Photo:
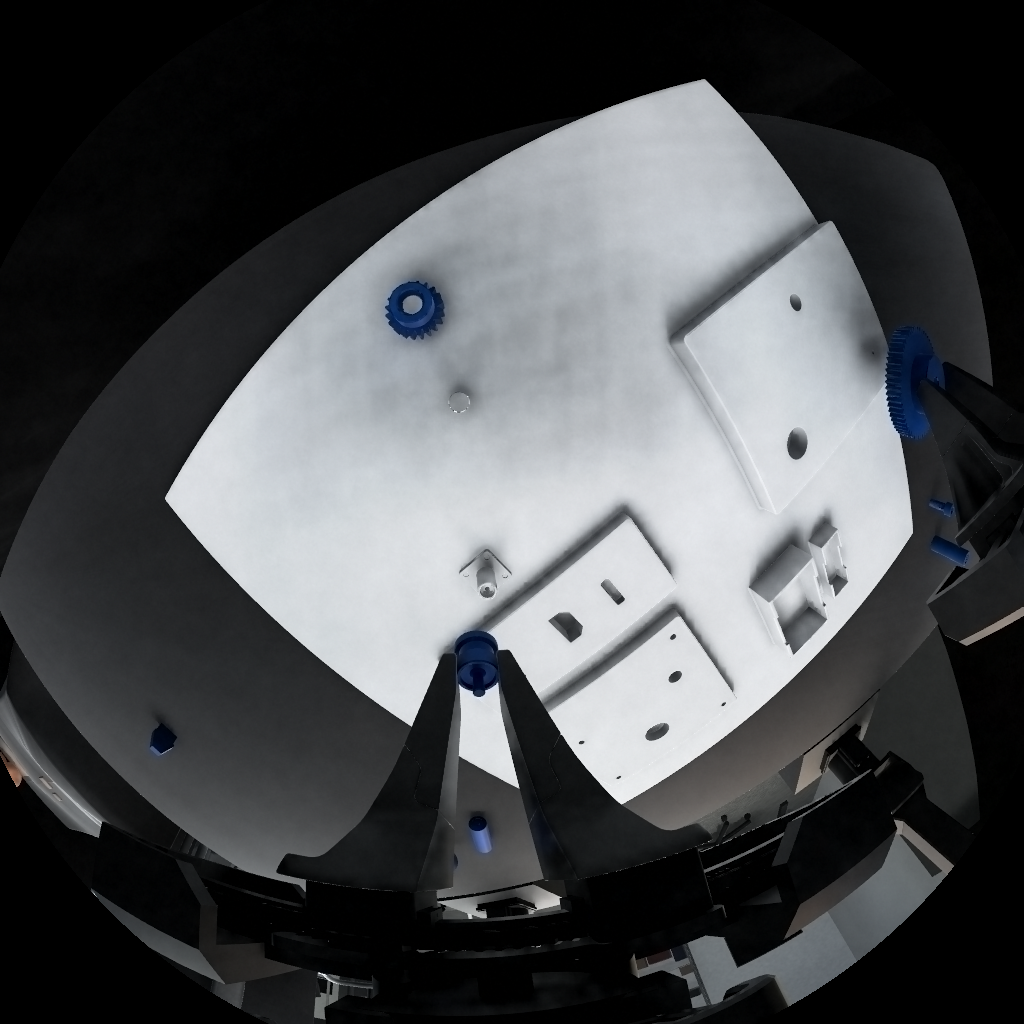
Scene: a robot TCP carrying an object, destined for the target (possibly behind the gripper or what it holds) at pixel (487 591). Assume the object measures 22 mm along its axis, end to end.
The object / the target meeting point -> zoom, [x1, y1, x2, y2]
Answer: [390, 550, 550, 710]
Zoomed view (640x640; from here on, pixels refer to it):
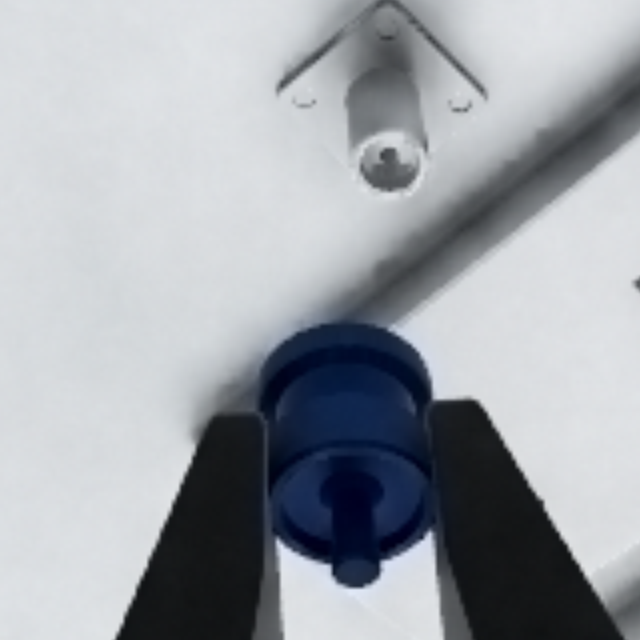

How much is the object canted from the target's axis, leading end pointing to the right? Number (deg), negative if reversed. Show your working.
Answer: Leading end at [343, 388]
20 mm back along its center line: [355, 554]
If it were straight, that would be at [354, 549]
The difference has a component of 0.4 px to the right
At about 13.83 px/mm, that's 0.4 / 13.83 = 0.0 mm
Its tail end leans asin(0.0 / 20) = 0° that way
Final answer: 0

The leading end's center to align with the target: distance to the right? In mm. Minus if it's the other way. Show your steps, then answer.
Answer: Leading end at [343, 388], target at [390, 165]
Gap along the axis ≈ 36.9 mm
Pushed straight on, it lands at [332, 175]
Its miss has a component of 58.8 px to the left
Scale that way ≈ 9.66 px/mm
Offset = 58.8 / 9.66 = 6.1 mm
Final answer: 6.1

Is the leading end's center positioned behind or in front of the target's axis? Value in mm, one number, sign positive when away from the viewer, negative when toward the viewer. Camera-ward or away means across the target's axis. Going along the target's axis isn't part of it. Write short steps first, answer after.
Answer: Leading end at [343, 388], target at [390, 165]
Gap along the axis ≈ 36.9 mm
Pushed straight on, it lands at [332, 175]
Its miss has a component of 5.5 px away from the viewer
Scale that way ≈ 8.42 px/mm
Offset = 5.5 / 8.42 = 0.7 mm
Final answer: 0.7
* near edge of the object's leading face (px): [336, 318]
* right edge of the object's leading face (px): [431, 380]
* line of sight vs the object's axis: 38 degrees
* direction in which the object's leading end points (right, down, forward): [-0.12, -0.32, 0.94]
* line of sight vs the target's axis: 29 degrees
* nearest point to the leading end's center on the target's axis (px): [416, 375]
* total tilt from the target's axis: 1 degree
